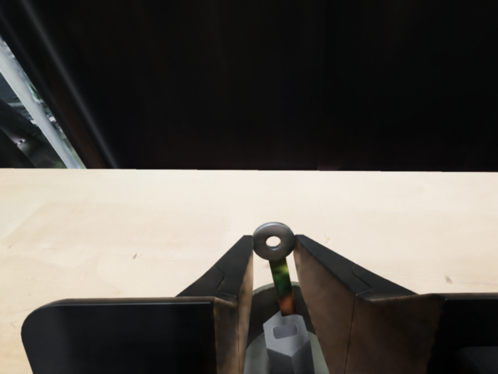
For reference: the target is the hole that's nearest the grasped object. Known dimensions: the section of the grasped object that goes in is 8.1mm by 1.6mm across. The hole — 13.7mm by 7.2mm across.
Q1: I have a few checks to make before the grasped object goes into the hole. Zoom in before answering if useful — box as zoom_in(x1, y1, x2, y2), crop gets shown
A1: zoom_in(230, 264, 340, 374)
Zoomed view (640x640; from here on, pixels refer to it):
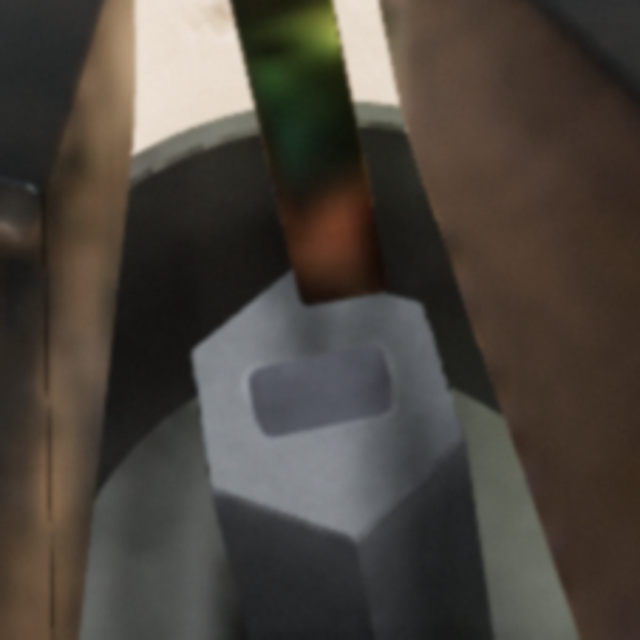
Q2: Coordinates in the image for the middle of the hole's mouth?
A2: (320, 390)
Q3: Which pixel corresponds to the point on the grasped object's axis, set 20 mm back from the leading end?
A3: (307, 126)
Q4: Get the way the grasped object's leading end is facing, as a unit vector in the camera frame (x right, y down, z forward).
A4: [0.22, 0.91, 0.36]
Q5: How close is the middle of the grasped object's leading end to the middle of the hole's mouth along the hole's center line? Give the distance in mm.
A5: 18.5 mm
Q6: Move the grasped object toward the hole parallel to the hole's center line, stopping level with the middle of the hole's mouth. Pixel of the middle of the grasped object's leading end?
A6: (369, 430)
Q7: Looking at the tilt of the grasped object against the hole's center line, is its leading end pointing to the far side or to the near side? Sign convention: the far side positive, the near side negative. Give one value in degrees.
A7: -2
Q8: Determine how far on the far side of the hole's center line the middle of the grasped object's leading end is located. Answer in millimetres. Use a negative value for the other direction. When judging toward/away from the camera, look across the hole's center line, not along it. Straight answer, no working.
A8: -4.6
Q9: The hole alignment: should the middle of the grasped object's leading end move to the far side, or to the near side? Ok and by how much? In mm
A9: Far side, 4.6 mm
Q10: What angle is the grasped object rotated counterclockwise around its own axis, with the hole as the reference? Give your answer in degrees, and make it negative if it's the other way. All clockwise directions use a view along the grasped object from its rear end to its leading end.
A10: -3
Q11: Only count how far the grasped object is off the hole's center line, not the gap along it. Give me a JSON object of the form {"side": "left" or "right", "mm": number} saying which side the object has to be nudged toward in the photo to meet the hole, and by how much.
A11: {"side": "left", "mm": 3.9}
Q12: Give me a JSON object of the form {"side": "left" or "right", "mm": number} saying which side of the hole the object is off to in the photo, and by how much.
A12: {"side": "right", "mm": 3.9}
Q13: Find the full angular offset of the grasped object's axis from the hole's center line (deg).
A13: 3 degrees
